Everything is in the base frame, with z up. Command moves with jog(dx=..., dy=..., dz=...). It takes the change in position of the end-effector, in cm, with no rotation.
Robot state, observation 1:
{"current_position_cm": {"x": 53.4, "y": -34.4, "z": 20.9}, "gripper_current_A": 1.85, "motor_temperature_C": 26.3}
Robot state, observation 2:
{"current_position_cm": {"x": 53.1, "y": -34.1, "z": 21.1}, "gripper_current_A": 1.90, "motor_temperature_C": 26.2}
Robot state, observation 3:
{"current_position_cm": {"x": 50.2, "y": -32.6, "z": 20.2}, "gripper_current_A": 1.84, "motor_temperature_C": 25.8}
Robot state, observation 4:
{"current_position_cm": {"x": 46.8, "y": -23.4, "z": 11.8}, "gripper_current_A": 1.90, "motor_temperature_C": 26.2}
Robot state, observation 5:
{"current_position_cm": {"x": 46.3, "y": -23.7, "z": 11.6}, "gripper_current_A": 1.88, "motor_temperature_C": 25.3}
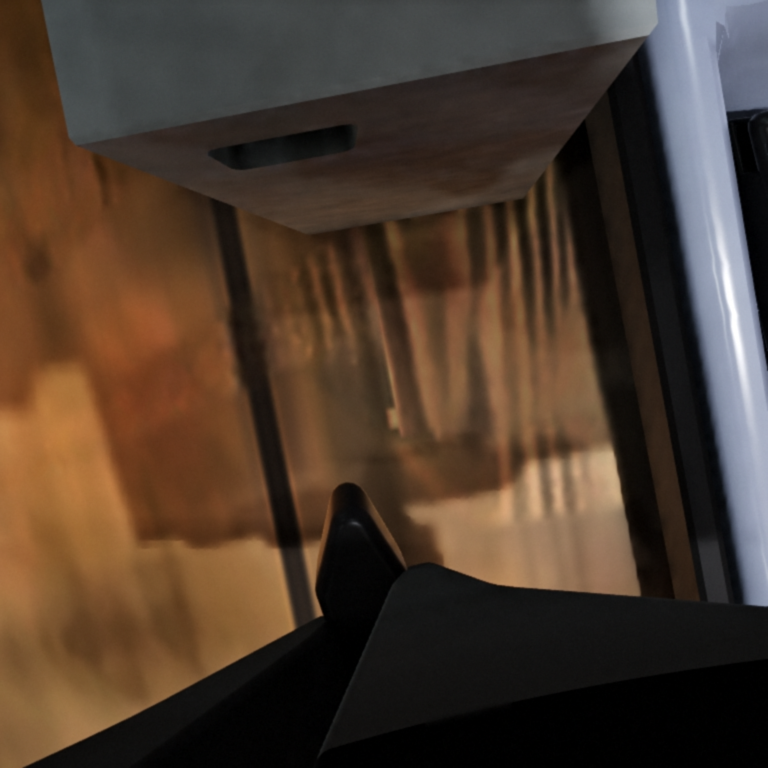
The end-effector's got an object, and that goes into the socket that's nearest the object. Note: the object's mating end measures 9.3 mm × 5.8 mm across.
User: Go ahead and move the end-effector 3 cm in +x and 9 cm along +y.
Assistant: jog(dx=3.0, dy=9.0, dz=0.0)
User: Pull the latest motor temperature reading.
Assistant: 25.3 C
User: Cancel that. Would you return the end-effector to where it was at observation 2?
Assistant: jog(dx=6.8, dy=-10.4, dz=9.5)
